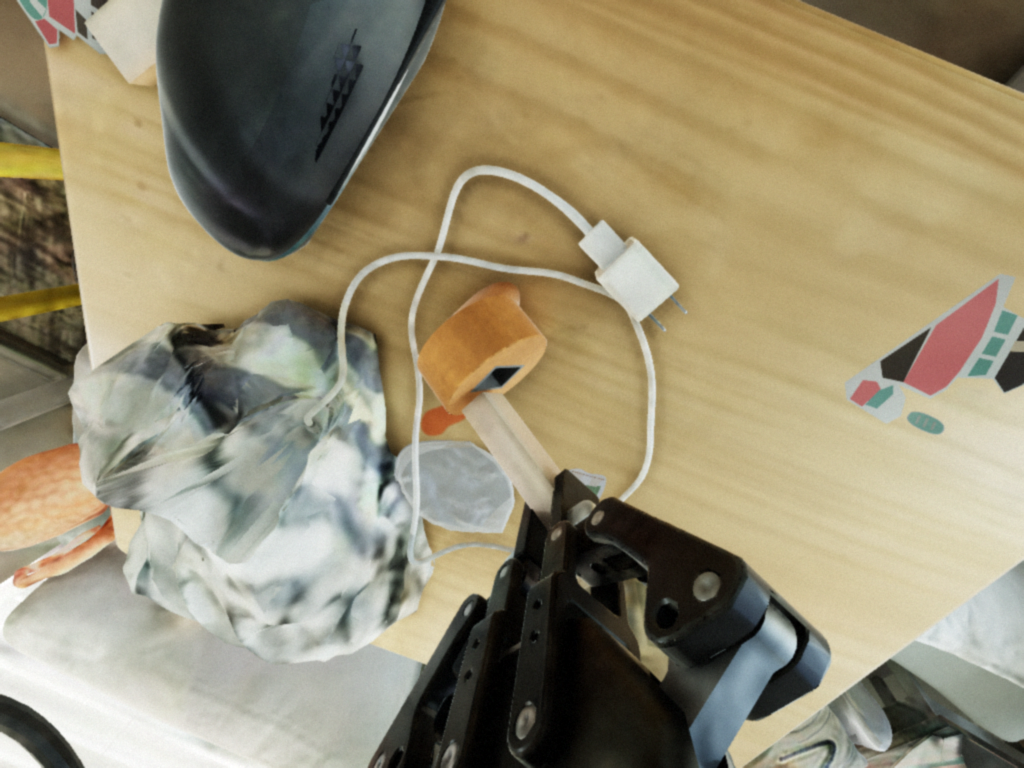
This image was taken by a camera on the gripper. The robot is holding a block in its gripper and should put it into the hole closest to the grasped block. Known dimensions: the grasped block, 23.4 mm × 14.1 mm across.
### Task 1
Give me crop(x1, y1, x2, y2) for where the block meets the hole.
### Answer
crop(390, 350, 590, 550)
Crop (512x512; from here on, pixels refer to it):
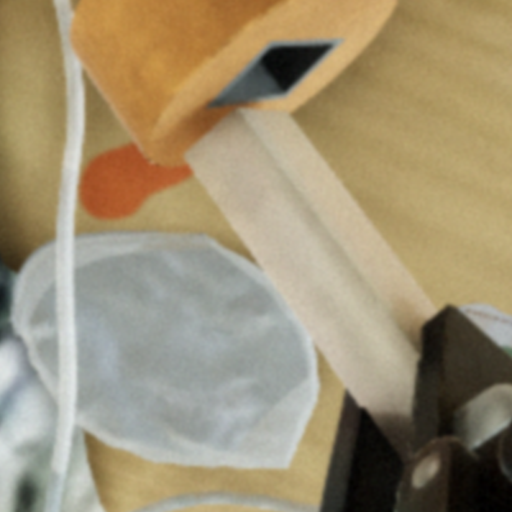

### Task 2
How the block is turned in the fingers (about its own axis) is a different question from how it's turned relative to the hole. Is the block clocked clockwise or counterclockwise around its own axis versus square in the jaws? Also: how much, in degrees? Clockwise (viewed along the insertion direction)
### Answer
8° clockwise

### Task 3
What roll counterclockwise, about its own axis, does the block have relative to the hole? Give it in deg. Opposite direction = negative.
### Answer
-9

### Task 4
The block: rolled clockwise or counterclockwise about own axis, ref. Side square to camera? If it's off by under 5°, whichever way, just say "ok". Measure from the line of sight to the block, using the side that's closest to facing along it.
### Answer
counterclockwise

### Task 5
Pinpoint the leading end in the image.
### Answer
[236, 131]

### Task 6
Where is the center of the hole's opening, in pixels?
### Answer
[278, 72]

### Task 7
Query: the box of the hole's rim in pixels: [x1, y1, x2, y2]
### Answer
[217, 43, 335, 102]

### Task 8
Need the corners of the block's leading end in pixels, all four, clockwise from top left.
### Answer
[180, 155], [235, 105], [286, 109], [236, 154]

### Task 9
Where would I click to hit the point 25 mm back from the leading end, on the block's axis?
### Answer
[313, 237]

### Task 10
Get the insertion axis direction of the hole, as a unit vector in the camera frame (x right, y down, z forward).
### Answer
[-0.58, -0.77, 0.27]

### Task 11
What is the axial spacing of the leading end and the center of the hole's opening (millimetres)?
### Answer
4.8

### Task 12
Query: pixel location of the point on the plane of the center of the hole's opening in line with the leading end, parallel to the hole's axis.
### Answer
[222, 112]
